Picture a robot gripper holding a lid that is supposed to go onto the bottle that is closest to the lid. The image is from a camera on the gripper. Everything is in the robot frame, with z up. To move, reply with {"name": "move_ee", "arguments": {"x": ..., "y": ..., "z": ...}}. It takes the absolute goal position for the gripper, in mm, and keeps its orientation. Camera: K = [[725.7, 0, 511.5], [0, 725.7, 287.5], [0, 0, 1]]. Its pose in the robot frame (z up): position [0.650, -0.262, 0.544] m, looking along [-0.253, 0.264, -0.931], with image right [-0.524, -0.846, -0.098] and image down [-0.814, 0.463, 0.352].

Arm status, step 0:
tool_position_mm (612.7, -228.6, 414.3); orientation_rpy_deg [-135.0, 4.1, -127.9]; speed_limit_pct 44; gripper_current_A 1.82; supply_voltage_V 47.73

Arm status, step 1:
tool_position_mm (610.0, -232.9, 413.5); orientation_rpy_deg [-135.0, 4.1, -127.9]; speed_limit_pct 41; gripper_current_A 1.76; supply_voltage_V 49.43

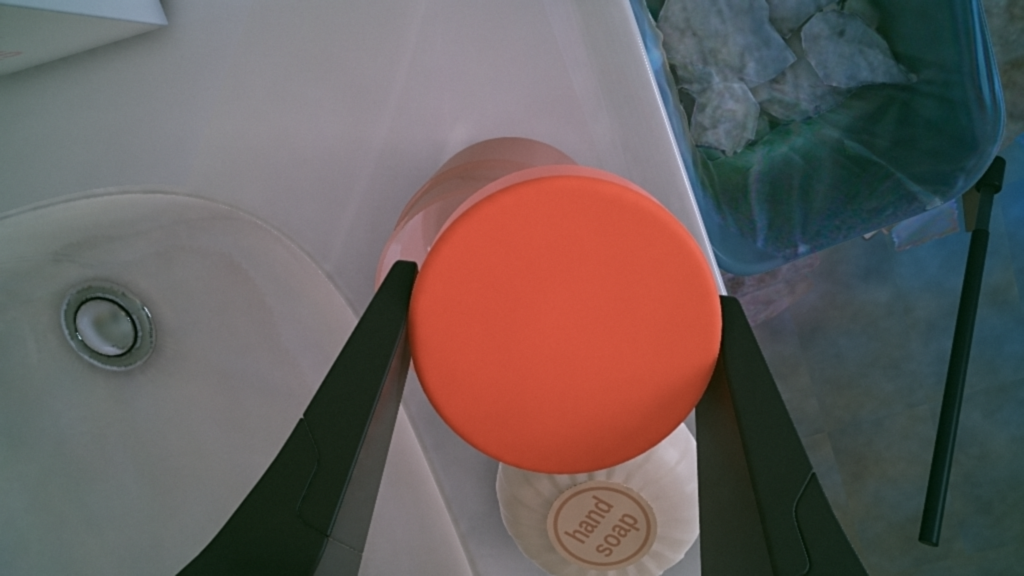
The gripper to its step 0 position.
{"name": "move_ee", "arguments": {"x": 612.7, "y": -228.6, "z": 414.3}}
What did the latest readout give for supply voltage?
49.43 V
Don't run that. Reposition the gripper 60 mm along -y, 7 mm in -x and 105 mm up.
{"name": "move_ee", "arguments": {"x": 603.0, "y": -292.9, "z": 518.5}}
